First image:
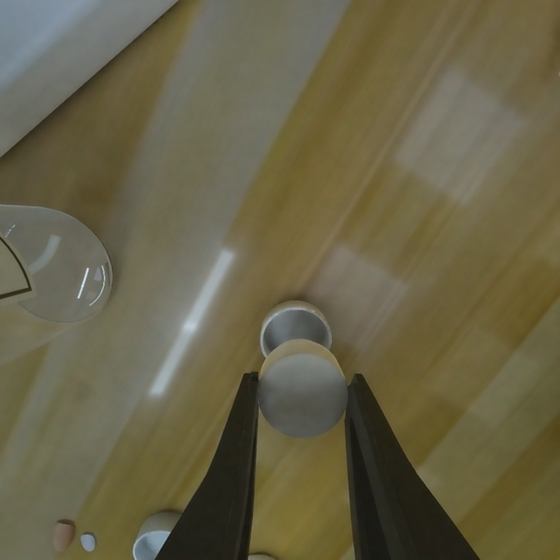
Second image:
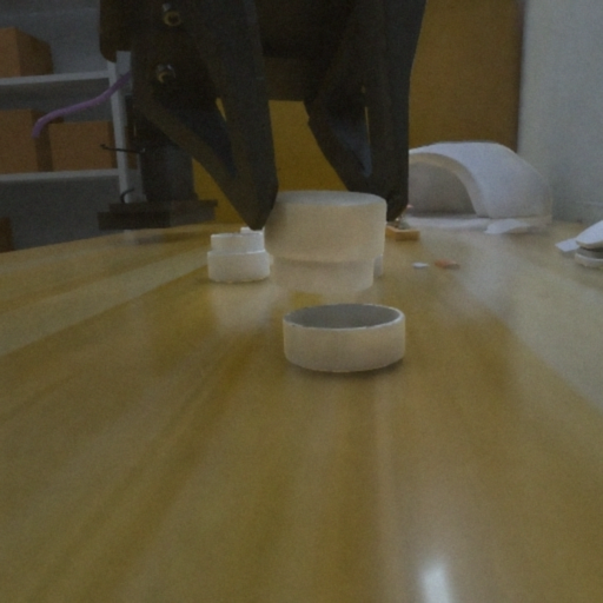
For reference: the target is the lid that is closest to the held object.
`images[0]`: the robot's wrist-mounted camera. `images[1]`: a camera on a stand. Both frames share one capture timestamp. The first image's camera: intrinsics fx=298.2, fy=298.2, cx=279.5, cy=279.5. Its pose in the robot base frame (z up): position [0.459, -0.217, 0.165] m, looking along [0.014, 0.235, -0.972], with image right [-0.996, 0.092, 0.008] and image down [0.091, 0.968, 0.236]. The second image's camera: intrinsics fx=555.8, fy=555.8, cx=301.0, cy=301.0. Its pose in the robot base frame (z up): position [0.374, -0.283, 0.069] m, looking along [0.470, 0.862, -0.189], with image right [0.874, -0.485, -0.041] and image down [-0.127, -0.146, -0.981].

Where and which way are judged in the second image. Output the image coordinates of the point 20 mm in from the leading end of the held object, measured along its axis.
(324, 211)
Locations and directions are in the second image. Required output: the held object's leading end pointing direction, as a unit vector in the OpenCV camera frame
[-0.02, 0.96, 0.29]
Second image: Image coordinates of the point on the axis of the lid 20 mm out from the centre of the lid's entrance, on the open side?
(341, 243)
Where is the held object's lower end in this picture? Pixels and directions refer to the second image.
(322, 280)
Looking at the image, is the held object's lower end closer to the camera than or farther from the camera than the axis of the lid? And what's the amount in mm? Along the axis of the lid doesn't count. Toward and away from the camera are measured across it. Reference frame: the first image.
farther, 10.0 mm
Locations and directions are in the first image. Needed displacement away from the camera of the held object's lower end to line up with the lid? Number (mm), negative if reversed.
-10.0
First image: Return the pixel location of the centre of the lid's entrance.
(295, 341)
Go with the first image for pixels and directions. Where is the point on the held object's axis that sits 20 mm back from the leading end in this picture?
(302, 392)
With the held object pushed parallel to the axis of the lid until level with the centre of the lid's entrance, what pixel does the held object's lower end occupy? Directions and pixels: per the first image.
(298, 360)
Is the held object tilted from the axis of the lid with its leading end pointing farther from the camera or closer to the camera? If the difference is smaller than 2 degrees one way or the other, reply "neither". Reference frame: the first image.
farther
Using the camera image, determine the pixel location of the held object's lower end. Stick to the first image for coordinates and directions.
(299, 370)
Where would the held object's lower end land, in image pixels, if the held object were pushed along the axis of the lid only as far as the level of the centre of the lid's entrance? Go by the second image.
(323, 309)
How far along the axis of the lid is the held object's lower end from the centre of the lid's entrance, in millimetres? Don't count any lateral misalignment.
8.7 mm
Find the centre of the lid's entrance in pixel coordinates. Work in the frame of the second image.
(343, 315)
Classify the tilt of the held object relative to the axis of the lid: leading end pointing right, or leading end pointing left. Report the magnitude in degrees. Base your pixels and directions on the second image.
left, 4 degrees
